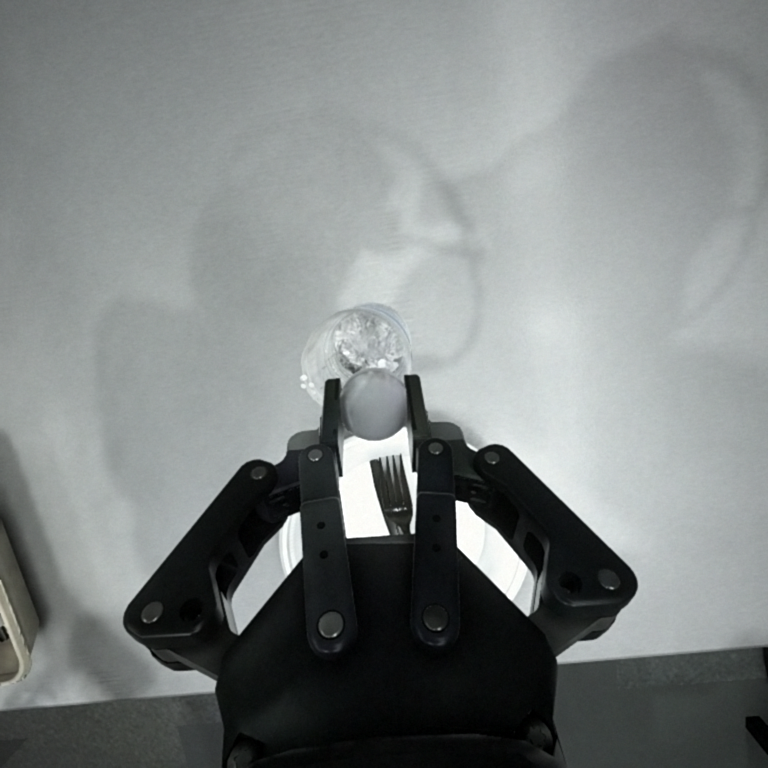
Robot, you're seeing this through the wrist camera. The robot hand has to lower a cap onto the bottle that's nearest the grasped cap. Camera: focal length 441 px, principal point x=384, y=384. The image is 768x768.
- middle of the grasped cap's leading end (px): x=374, y=400
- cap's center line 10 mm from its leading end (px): x=374, y=406
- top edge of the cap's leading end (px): x=374, y=366
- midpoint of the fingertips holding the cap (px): x=373, y=393
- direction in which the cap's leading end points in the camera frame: [-0.02, -0.18, 0.98]
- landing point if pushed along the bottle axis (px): x=375, y=397
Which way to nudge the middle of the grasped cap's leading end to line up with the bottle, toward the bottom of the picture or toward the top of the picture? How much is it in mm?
7 mm up
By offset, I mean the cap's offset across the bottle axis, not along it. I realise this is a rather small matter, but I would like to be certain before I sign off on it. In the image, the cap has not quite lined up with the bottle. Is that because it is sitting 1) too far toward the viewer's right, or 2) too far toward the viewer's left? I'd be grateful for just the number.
1
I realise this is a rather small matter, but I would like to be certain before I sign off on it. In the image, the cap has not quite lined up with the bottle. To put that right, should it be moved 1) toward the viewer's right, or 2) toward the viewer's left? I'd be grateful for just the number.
2
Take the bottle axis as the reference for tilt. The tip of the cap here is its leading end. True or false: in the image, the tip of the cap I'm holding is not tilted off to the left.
False
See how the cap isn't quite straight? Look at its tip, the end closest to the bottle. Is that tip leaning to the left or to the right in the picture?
Left
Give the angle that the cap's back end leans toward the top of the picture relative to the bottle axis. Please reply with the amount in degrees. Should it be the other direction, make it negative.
+1
